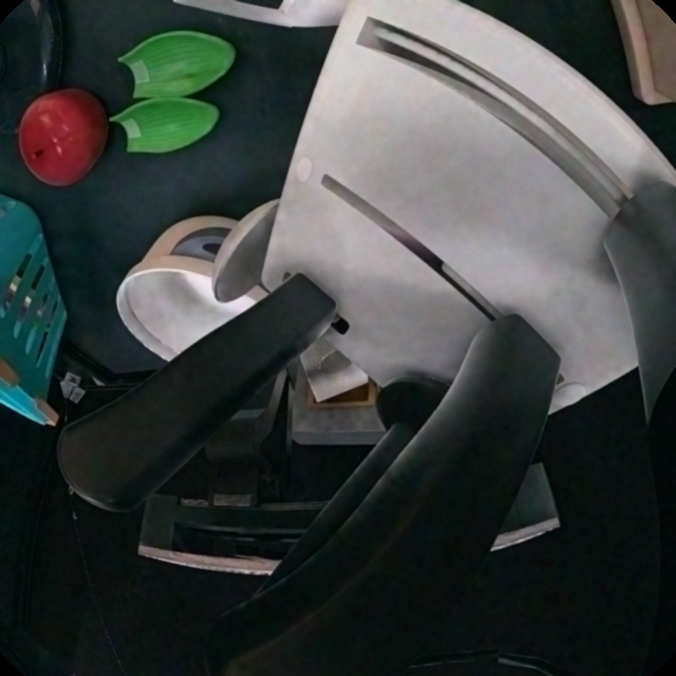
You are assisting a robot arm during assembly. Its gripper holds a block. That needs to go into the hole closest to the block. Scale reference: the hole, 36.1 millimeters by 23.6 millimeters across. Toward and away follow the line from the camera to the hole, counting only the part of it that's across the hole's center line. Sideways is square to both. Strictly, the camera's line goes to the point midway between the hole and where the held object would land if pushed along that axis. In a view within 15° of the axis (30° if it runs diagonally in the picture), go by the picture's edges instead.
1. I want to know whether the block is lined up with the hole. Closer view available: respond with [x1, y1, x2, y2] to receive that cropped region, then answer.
[290, 310, 400, 420]
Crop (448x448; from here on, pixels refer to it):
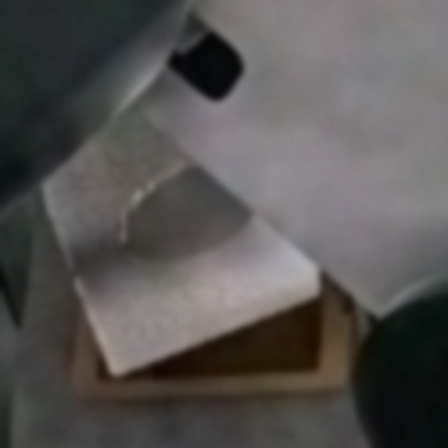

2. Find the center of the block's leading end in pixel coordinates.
(194, 283)

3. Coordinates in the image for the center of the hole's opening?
(211, 307)

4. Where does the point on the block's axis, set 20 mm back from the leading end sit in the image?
(177, 209)

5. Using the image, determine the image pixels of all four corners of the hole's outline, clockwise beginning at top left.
(113, 249), (326, 231), (319, 371), (95, 381)

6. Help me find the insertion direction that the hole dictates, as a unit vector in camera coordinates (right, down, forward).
[0.32, 0.55, 0.77]

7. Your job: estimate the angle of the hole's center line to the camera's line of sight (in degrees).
32°

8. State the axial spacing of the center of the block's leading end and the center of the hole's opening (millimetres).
8.5 mm

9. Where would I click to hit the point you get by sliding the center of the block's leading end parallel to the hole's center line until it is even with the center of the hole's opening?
(212, 307)

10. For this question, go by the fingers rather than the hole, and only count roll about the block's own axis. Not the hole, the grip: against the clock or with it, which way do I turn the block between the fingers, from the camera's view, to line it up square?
with

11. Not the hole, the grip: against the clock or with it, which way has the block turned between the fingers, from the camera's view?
against

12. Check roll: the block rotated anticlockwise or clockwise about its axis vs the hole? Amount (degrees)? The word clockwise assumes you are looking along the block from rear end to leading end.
Anticlockwise, 27°

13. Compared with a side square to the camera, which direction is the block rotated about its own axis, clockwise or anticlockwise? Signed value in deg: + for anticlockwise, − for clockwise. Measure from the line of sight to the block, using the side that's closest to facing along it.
+10

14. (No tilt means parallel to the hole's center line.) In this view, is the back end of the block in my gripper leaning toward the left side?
No

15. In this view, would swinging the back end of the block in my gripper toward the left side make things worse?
No
